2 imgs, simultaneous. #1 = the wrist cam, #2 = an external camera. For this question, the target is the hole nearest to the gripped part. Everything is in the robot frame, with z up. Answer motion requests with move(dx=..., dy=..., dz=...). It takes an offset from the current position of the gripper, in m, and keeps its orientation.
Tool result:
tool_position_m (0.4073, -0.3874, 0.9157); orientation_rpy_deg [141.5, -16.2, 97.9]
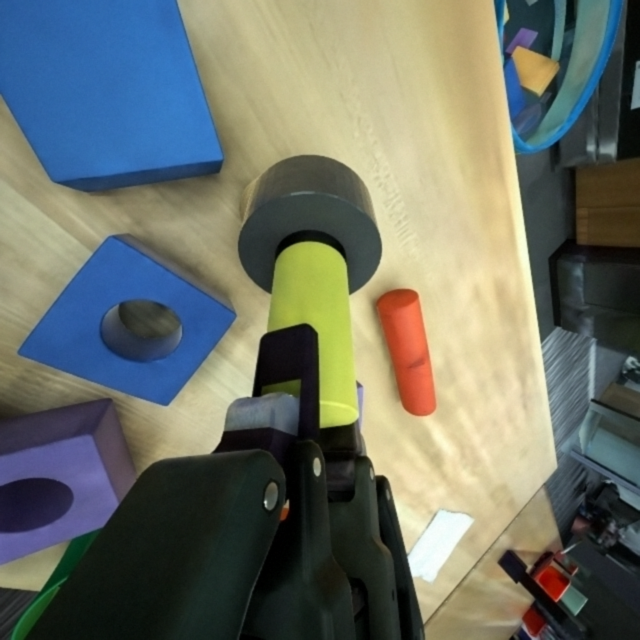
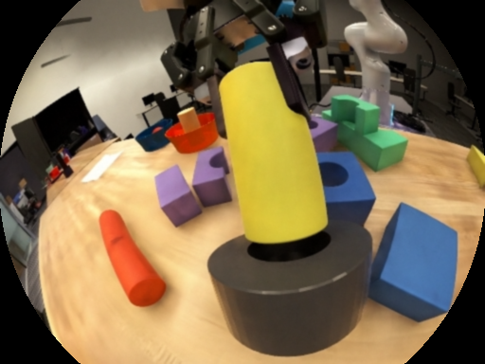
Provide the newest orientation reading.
[141.5, -16.2, 97.9]
